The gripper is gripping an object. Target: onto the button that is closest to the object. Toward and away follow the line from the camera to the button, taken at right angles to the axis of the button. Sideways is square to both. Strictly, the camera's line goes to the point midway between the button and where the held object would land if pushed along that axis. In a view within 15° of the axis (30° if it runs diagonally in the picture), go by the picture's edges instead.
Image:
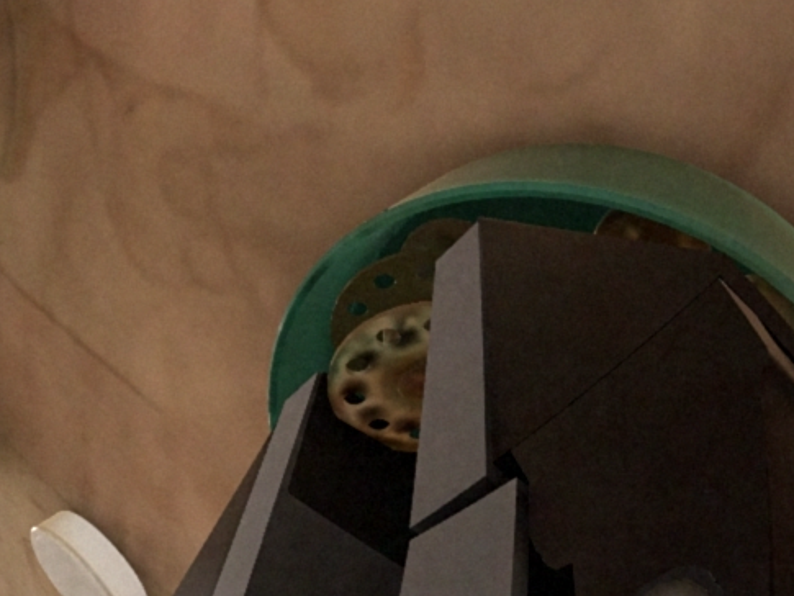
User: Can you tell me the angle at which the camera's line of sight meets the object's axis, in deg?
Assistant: 38°
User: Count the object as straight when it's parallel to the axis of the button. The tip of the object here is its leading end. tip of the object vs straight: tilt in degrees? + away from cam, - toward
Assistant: +14°
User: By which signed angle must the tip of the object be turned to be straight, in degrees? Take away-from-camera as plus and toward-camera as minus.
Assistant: -14°
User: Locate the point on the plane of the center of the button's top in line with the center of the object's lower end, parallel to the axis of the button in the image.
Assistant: (467, 276)
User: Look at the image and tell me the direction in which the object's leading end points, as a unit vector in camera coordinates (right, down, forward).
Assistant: [-0.03, -0.44, 0.90]
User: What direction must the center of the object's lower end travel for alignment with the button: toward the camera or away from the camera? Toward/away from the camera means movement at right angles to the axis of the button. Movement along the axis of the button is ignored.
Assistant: away
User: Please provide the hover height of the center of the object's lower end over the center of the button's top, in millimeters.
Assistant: 14.5 mm
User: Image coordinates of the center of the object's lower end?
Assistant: (419, 324)
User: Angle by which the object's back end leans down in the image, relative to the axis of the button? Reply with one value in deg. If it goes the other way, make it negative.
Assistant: 29
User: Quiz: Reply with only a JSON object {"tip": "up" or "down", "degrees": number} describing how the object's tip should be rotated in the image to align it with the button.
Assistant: {"tip": "down", "degrees": 29}
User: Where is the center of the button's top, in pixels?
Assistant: (453, 284)
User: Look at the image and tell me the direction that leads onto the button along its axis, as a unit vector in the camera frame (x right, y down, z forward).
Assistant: [0.49, -0.27, 0.83]
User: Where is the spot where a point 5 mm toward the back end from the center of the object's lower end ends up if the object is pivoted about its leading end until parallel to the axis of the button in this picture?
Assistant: (398, 343)
